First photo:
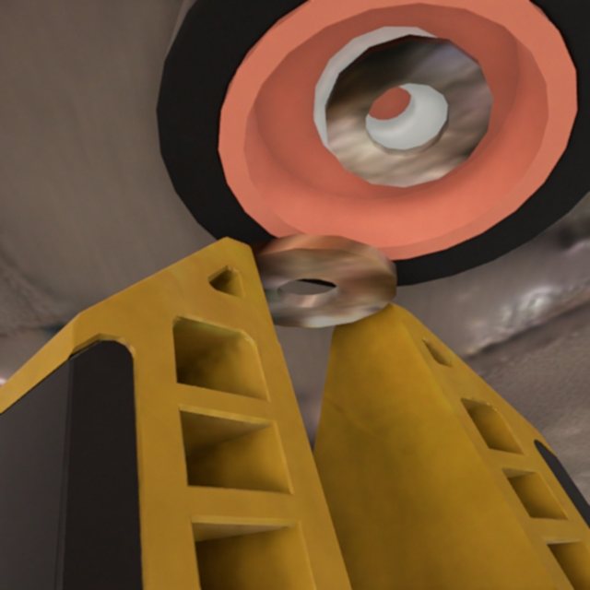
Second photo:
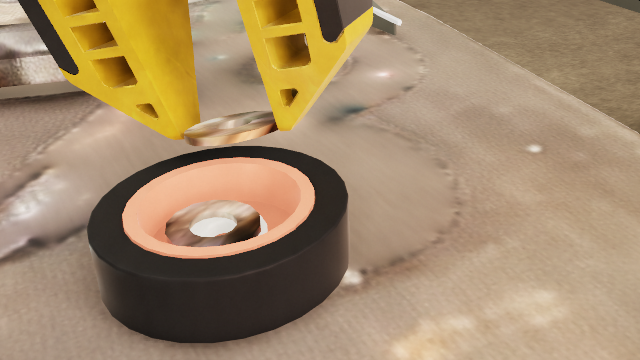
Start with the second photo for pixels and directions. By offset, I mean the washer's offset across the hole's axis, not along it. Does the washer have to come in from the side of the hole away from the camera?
Yes

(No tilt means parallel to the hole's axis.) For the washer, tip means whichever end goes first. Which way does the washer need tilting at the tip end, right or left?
Left

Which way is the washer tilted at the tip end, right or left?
Right

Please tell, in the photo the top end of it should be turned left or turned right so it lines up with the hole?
right

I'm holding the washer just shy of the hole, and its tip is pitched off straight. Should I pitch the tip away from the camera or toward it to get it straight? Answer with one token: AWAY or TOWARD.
AWAY

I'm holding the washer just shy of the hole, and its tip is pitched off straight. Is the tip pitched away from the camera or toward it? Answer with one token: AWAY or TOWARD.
TOWARD

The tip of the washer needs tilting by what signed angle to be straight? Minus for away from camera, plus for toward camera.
-13°

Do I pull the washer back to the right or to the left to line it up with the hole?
left
